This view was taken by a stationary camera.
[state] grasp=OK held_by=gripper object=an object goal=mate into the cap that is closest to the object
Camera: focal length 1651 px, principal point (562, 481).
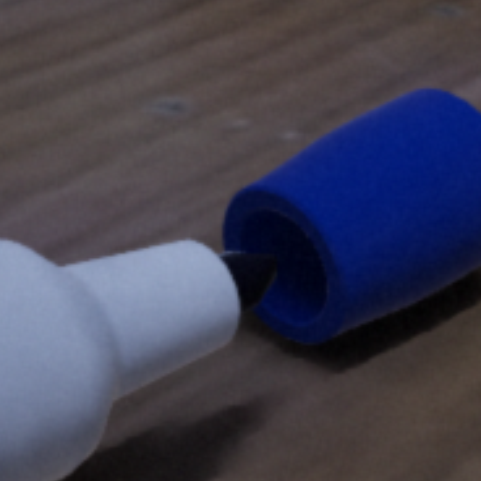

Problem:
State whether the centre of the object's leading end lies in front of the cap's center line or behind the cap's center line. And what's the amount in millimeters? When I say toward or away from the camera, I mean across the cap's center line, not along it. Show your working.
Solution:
Leading end at (276, 271), cap at (281, 267)
Gap along the axis ≈ 7.0 mm
Pushed straight in, it lands at (333, 241)
Its miss has a component of 59.0 px toward the viewer
Scale that way ≈ 7.09 px/mm
Offset = 59.0 / 7.09 = 8.3 mm
Final answer: In front, 8.3 mm

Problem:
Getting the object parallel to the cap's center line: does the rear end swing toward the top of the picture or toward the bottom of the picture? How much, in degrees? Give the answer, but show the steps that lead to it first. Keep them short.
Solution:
Leading end at (276, 271)
20 mm back along its center line: (84, 339)
If it were straight, that would be at (88, 372)
The difference has a component of 30.8 px toward the top of the picture
At about 13.7 px/mm, that's 30.8 / 13.7 = 2.2 mm
Its rear end leans asin(2.2 / 20) = 6° that way, so its leading end points toward the bottom of the picture
Final answer: Down, 6°

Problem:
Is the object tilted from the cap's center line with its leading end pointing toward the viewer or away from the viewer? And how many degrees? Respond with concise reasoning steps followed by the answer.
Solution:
If it were straight, the object would be seen about 53° from end-on
It's seen about 49° from end-on
Its rear end leans 53 - 49 = 4° toward the viewer, so its leading end points away from the viewer
Final answer: Away, 4°
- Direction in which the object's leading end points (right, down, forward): [0.59, -0.35, 0.73]
